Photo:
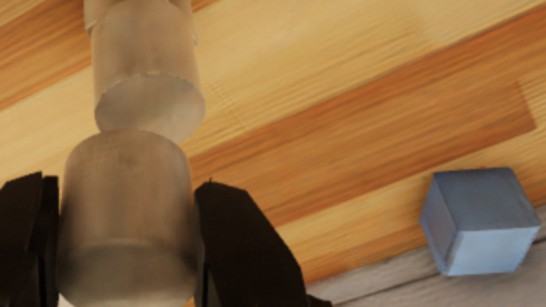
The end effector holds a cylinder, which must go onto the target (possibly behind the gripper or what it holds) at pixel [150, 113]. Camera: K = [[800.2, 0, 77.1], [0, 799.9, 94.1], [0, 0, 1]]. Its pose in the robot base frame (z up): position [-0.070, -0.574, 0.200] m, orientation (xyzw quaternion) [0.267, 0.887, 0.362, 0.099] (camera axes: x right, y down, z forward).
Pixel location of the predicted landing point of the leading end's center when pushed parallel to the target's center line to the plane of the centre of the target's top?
(121, 94)
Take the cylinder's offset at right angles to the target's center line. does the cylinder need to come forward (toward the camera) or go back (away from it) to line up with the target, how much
back, 7.7 mm
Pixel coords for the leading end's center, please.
(127, 170)
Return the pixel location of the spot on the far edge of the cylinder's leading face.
(132, 210)
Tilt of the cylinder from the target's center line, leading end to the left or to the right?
Right
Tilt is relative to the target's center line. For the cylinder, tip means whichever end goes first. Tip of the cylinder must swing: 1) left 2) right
1
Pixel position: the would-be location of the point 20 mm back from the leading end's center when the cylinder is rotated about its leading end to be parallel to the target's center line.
(133, 243)
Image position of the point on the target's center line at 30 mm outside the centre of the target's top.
(161, 207)
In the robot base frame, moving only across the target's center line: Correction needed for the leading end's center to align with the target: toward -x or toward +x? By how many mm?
2.6 mm -x
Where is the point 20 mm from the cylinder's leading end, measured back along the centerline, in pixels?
(126, 242)
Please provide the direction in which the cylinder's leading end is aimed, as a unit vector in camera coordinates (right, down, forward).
[0.06, -0.68, 0.73]
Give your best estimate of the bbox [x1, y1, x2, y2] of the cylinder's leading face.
[64, 125, 191, 210]
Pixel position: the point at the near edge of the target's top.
(146, 72)
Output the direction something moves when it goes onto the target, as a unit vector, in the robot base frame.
[0.00, 0.00, -1.00]
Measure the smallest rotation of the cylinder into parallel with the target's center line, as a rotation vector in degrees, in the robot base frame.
[-3, -3, 0]
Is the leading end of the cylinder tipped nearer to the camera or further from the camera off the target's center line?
Further
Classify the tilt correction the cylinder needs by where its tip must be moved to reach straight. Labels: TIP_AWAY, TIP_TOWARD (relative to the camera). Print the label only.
TIP_TOWARD
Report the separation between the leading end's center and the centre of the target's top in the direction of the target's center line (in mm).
24.7
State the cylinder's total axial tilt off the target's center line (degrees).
4.5
